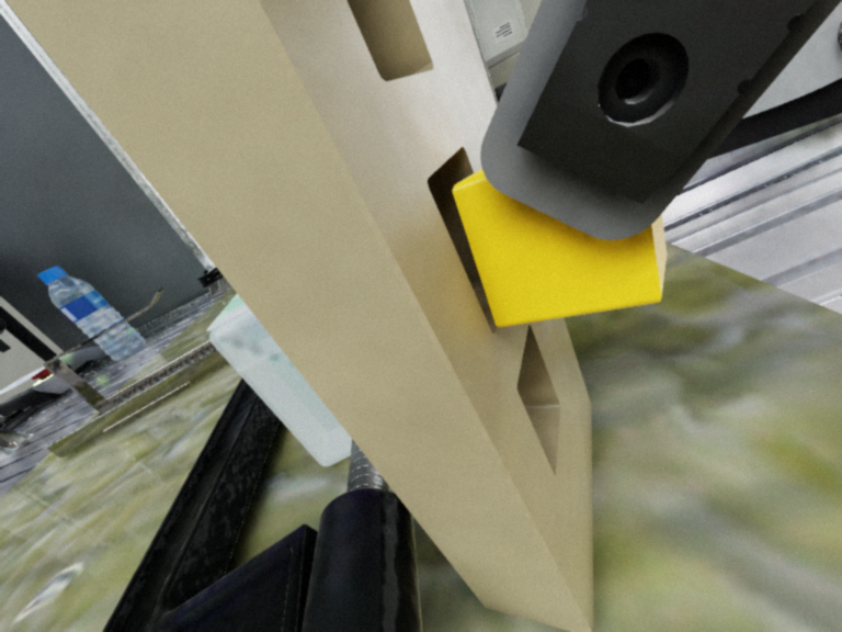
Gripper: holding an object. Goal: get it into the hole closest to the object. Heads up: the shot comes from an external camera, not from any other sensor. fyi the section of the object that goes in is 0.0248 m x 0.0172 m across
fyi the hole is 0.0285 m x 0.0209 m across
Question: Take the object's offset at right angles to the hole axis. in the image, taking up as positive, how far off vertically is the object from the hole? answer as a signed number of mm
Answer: -2 mm
